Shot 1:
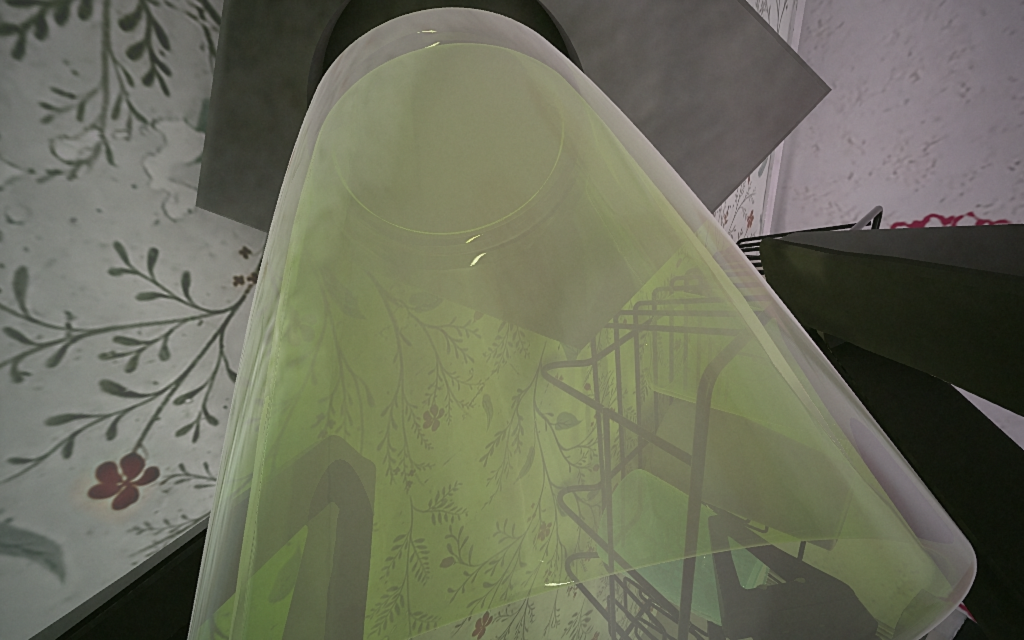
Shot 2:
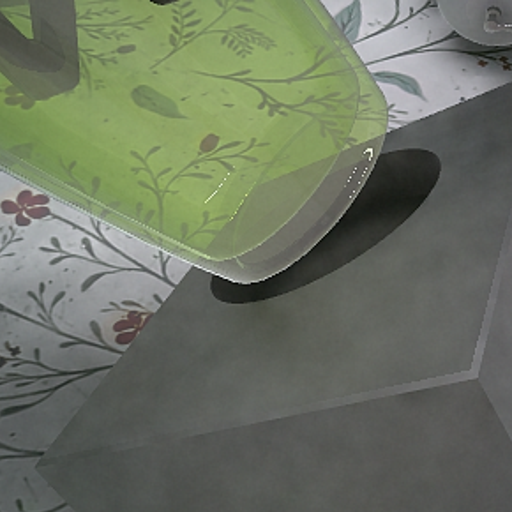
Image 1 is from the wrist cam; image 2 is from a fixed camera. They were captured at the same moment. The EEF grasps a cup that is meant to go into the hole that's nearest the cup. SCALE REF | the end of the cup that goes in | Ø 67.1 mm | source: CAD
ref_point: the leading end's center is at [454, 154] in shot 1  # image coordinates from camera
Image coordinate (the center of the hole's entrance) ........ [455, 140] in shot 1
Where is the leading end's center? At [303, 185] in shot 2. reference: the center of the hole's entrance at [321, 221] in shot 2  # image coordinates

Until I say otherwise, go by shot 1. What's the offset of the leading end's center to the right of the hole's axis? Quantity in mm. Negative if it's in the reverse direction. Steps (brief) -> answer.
Leading end at [454, 154], hole at [455, 140]
Gap along the axis ≈ 10.7 mm
Pushed straight in, it lands at [453, 137]
Its miss has a component of 1.3 px to the left
Scale that way ≈ 4.01 px/mm
Offset = 1.3 / 4.01 = 0.3 mm
Answer: -0.3
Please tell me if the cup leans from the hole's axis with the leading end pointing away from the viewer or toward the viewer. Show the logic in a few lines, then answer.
If it were straight, the cup would be seen about 21° from end-on
It's seen about 40° from end-on
Its back end leans 40 - 21 = 19° away from the viewer, so its leading end points toward the viewer
Answer: Toward
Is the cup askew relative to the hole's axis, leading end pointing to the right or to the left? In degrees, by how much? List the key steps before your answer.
Leading end at [454, 154]
50 mm back along its center line: [501, 343]
If it were straight, that would be at [456, 285]
The difference has a component of 47.5 px to the right
At about 6.2 px/mm, that's 47.5 / 6.2 = 7.7 mm
Its back end leans asin(7.7 / 50) = 9° that way, so its leading end points to the left
Answer: 9° left
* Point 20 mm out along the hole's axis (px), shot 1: [456, 173]
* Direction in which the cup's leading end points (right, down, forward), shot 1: [-0.23, -0.85, 0.46]
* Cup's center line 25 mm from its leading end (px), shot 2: [228, 124]
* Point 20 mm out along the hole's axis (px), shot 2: [282, 156]
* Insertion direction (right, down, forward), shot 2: [0.48, 0.77, 0.43]
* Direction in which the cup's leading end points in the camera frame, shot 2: [0.70, 0.51, 0.51]
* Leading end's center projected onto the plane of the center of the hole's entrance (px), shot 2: [323, 219]
